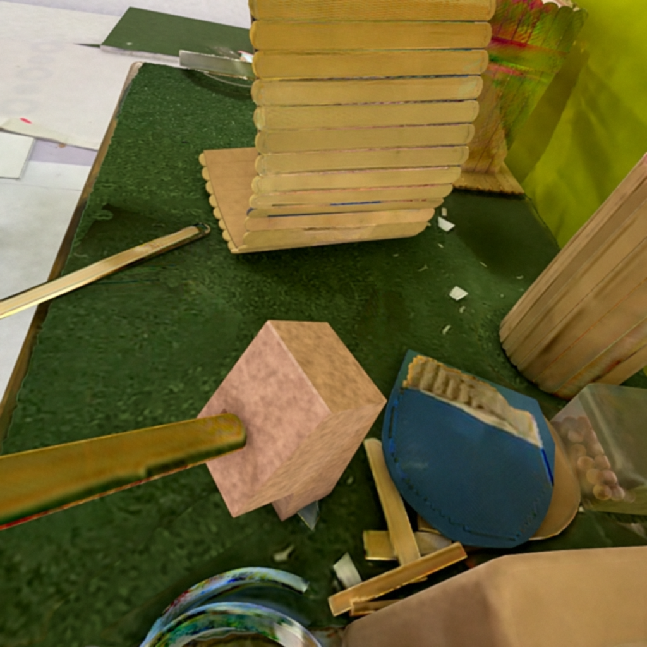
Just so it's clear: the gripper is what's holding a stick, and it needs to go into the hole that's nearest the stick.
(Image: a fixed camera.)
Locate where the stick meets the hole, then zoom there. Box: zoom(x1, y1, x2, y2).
zoom(60, 240, 340, 520)
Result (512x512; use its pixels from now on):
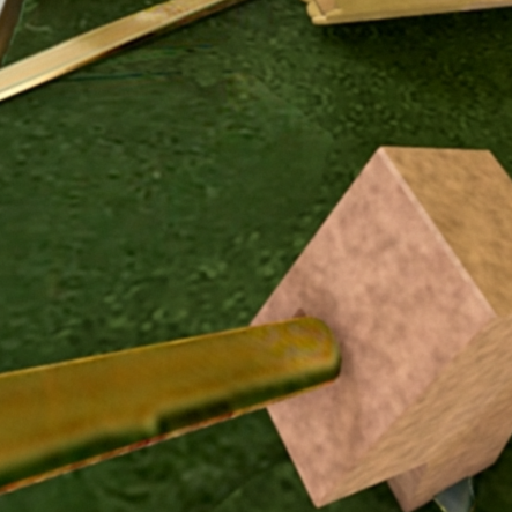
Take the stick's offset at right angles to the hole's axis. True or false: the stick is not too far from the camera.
True
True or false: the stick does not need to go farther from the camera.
False
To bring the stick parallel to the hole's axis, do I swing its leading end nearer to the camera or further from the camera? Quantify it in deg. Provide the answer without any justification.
13° nearer
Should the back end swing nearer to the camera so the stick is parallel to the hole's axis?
No
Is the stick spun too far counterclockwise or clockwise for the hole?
Clockwise
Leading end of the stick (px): [335, 345]
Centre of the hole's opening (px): [312, 343]
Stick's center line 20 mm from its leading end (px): [235, 372]
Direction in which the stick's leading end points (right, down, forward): [0.42, 0.06, 0.90]
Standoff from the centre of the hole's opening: 2.7 mm
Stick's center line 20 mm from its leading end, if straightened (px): [208, 373]
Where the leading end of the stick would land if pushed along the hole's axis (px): [349, 342]
